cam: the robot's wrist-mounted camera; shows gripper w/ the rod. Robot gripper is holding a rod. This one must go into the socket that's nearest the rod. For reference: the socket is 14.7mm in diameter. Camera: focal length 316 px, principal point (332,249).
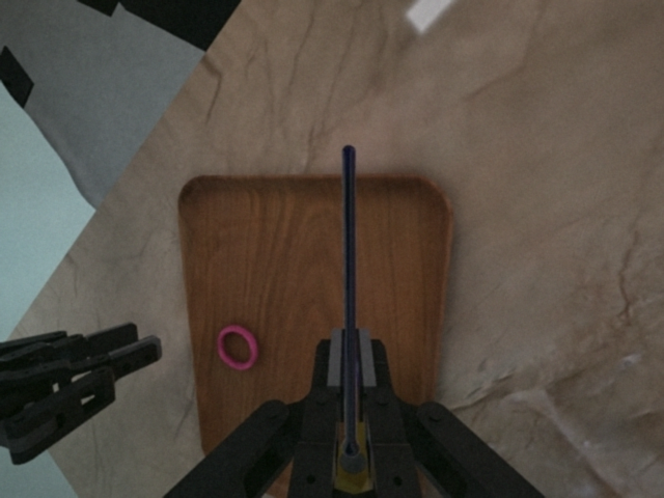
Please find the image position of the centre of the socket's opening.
(352,461)
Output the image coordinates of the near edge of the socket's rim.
(352,472)
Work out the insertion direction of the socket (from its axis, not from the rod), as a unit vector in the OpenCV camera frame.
[-0.02, 0.98, 0.22]
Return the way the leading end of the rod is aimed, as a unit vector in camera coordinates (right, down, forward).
[0.02, 0.98, 0.21]
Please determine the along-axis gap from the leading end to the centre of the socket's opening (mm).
14.8 mm
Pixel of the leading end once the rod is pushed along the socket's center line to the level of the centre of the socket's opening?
(350,475)
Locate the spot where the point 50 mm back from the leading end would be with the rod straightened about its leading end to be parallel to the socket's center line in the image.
(354,372)
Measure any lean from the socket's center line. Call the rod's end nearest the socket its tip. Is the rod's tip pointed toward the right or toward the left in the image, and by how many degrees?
Toward the right, 2°
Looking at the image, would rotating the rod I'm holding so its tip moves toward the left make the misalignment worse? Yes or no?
No
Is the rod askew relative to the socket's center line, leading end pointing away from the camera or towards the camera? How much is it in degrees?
0°
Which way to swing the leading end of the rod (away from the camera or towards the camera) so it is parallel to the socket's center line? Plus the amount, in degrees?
0°
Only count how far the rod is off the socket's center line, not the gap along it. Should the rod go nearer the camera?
No
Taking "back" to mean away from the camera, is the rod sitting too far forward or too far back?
too far forward
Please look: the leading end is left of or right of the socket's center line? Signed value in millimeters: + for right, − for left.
-1.2
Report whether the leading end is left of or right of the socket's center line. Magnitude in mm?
Left, 1.2 mm
